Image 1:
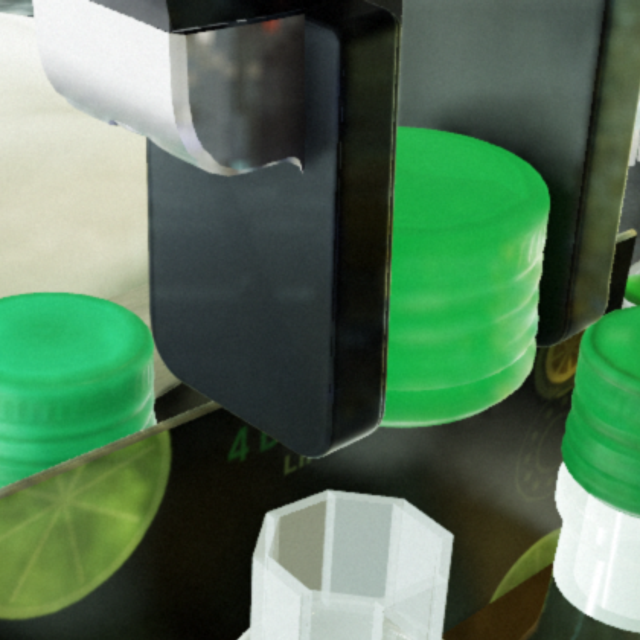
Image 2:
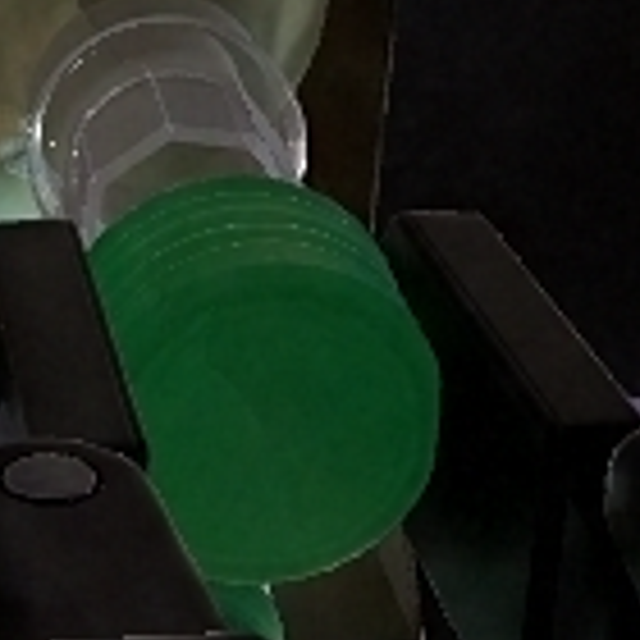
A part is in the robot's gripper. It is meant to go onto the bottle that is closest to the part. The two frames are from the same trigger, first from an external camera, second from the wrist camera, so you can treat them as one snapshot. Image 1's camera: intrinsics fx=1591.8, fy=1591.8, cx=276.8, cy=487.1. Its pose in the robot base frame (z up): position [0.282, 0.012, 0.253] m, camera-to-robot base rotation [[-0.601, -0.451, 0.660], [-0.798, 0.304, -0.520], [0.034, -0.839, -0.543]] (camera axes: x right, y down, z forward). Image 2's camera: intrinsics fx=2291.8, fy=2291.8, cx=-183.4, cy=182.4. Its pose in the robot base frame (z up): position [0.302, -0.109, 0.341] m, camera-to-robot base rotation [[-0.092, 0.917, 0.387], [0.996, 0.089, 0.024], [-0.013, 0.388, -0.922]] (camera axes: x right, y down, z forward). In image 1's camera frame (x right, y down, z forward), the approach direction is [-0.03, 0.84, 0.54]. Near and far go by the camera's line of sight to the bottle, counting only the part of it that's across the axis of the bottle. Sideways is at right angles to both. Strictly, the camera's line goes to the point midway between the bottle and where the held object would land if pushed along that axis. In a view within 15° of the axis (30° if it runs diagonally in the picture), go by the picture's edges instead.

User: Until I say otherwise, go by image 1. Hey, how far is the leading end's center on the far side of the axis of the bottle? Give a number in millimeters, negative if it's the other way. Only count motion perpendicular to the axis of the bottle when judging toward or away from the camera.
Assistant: -0.8

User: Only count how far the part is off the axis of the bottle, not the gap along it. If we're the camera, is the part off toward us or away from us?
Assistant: toward us

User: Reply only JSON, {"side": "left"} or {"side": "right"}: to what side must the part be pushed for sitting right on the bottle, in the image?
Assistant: {"side": "left"}

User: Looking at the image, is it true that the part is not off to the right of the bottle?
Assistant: No

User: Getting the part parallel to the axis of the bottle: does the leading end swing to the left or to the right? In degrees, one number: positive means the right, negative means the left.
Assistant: -1
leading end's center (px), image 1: [390, 362]
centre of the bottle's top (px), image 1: [354, 545]
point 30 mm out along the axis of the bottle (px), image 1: [374, 264]
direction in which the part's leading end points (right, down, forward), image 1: [-0.02, 0.83, 0.56]
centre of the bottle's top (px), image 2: [192, 232]
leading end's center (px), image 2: [222, 321]
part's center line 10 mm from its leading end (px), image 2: [247, 383]
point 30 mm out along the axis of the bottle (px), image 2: [250, 402]
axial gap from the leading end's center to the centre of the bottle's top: 20.9 mm
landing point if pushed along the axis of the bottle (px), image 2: [184, 210]
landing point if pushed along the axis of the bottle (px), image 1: [374, 551]
